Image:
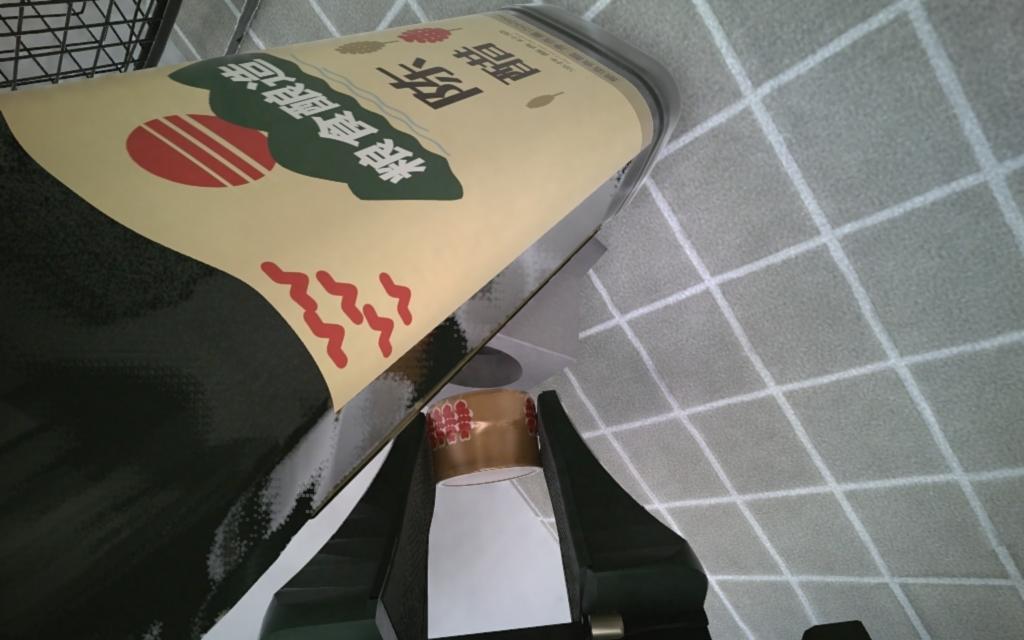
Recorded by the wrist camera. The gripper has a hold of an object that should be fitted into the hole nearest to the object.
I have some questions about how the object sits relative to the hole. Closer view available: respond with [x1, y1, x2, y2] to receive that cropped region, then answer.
[320, 230, 580, 490]
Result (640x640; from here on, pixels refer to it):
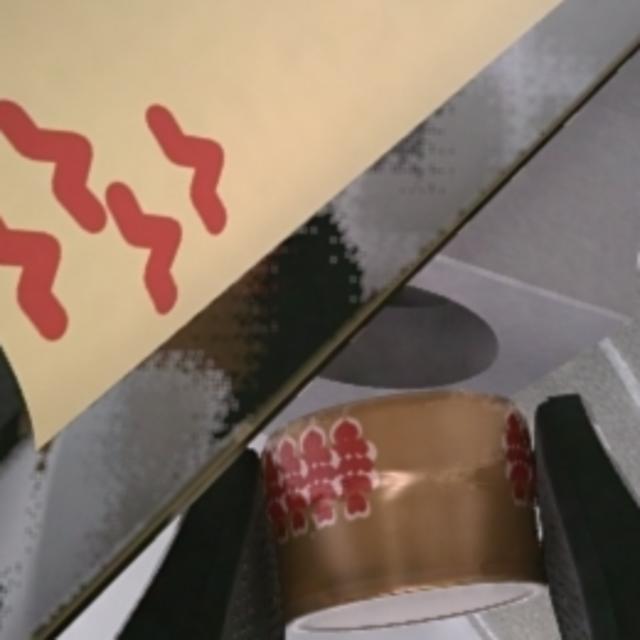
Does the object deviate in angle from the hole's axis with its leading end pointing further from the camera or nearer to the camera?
nearer
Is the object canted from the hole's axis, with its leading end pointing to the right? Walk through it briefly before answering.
Leading end at (393, 429)
20 mm back along its center line: (414, 590)
If it were straight, that would be at (373, 587)
The difference has a component of 42.2 px to the right
At about 8.36 px/mm, that's 42.2 / 8.36 = 5.0 mm
Its rear end leans asin(5.0 / 20) = 14° that way, so its leading end points to the left
Answer: no
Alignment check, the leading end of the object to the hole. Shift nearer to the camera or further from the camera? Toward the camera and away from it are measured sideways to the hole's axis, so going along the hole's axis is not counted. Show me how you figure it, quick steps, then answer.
Leading end at (393, 429), hole at (369, 337)
Gap along the axis ≈ 14.5 mm
Pushed straight in, it lands at (407, 325)
Its miss has a component of 16.7 px nearer to the camera
Scale that way ≈ 3.14 px/mm
Offset = 16.7 / 3.14 = 5.3 mm
Answer: further
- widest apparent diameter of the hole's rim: 262 px
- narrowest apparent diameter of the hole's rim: 108 px
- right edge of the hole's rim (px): (498, 354)
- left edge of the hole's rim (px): (238, 319)
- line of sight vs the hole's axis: 66°
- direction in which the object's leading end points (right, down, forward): [-0.15, -0.91, 0.39]
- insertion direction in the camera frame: [0.09, -0.86, 0.50]
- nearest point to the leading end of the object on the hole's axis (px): (354, 438)
